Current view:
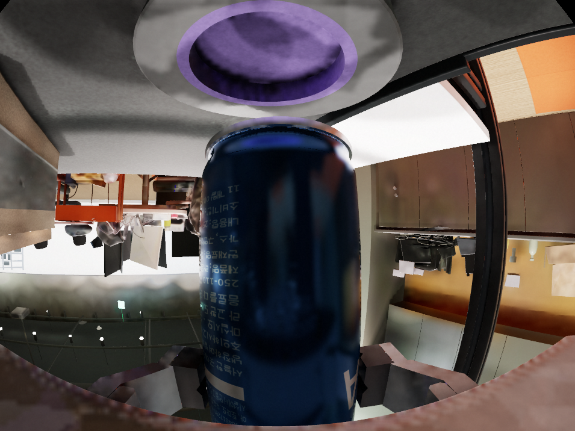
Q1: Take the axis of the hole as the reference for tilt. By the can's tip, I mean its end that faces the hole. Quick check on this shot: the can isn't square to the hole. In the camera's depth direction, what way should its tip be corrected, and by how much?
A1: Toward the camera, 8.1°
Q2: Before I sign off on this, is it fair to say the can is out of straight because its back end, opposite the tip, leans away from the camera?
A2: No
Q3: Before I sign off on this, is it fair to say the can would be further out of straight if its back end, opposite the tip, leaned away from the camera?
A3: No
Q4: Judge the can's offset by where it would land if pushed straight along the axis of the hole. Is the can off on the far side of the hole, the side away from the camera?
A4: Yes
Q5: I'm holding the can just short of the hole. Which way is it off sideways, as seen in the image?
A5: Right.
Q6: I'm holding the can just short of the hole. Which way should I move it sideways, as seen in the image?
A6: Left.
